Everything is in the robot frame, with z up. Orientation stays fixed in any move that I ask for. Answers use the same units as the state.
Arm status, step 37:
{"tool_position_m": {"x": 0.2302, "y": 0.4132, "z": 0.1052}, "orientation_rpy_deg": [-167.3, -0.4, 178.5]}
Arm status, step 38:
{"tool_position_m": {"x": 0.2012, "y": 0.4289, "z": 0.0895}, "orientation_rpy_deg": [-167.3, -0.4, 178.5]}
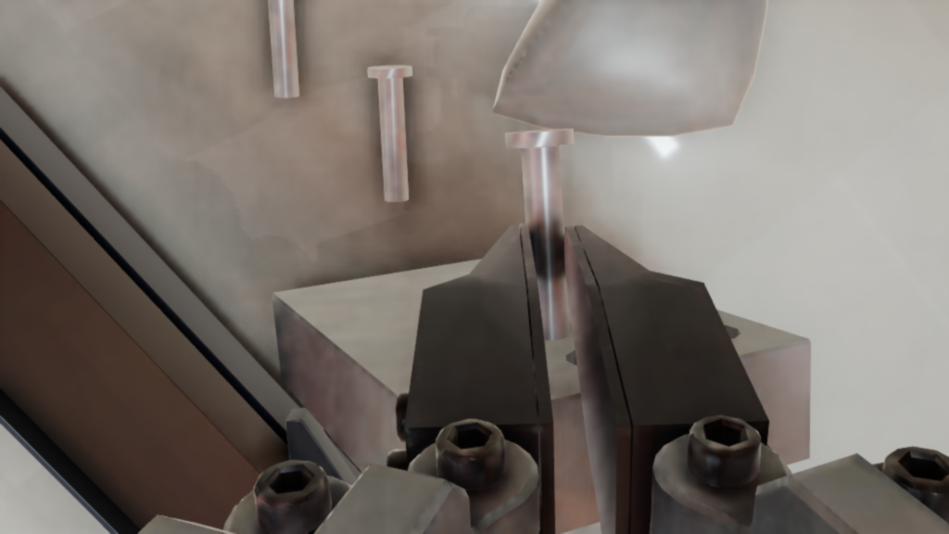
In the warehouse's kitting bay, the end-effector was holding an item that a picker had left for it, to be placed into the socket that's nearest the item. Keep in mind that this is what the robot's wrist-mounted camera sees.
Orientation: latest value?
[-167.3, -0.4, 178.5]

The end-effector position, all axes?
{"x": 0.2012, "y": 0.4289, "z": 0.0895}

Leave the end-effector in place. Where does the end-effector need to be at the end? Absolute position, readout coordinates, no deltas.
{"x": 0.2012, "y": 0.4289, "z": 0.0895}

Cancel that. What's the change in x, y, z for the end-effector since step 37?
{"x": -0.0290, "y": 0.0157, "z": -0.0157}
